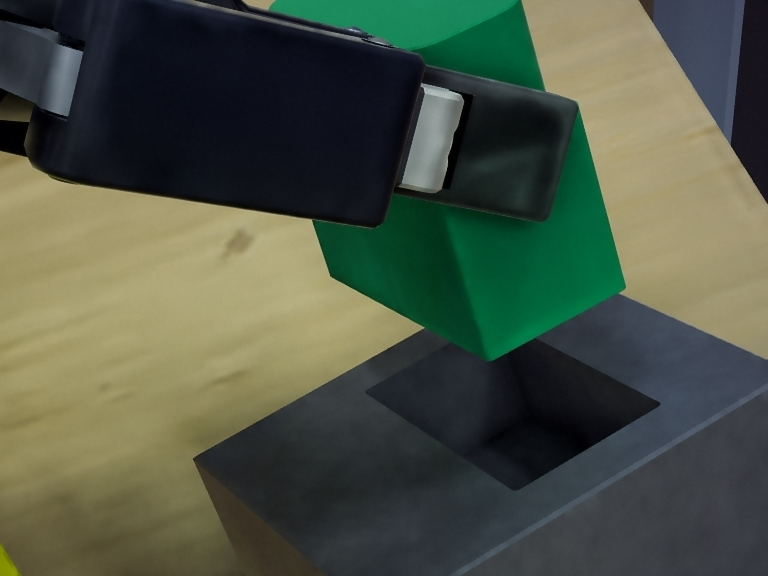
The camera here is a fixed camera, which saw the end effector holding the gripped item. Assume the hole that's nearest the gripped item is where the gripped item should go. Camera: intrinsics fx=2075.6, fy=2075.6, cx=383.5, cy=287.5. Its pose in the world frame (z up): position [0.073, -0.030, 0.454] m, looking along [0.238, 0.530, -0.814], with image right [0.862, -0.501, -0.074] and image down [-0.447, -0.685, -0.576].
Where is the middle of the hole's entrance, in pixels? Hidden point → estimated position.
(504, 397)
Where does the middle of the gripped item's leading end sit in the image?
(470, 281)
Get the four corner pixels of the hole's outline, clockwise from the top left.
(363, 391), (495, 317), (662, 404), (515, 492)
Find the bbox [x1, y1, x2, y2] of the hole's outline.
[363, 317, 662, 492]
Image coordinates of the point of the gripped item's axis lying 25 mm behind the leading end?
(436, 166)
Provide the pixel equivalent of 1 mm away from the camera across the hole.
2.3
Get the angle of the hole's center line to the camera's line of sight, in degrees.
63
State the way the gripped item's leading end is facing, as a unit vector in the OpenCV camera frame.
[0.28, 0.87, 0.41]
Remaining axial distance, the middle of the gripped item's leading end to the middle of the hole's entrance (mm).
24.2 mm
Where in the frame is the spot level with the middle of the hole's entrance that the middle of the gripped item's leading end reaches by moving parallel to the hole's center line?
(509, 387)
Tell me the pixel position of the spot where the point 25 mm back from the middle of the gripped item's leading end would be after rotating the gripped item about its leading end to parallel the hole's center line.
(428, 167)
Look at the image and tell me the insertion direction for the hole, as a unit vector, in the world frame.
[0.00, -0.54, -0.84]
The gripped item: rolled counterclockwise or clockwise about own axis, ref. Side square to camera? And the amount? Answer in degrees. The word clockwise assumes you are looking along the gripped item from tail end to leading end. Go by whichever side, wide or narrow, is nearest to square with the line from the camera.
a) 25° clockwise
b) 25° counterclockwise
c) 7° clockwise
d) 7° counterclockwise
b
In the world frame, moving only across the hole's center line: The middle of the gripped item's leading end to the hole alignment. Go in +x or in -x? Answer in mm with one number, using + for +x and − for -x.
-2.6
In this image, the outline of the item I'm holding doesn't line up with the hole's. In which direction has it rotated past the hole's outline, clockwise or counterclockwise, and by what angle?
Counterclockwise, 2°.
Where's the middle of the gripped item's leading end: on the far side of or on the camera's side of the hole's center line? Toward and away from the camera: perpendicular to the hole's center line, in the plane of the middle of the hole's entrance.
Far side
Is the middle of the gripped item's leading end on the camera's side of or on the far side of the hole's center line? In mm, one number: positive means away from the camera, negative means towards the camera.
3.3
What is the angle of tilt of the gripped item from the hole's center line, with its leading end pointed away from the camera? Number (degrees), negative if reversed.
1
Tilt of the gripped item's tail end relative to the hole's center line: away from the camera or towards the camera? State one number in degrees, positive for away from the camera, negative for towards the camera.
-1
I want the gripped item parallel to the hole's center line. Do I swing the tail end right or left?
Left
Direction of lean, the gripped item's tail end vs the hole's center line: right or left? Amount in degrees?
3° right
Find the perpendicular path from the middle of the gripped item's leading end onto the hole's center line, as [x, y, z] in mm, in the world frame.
[-2.6, -2.3, 1.5]
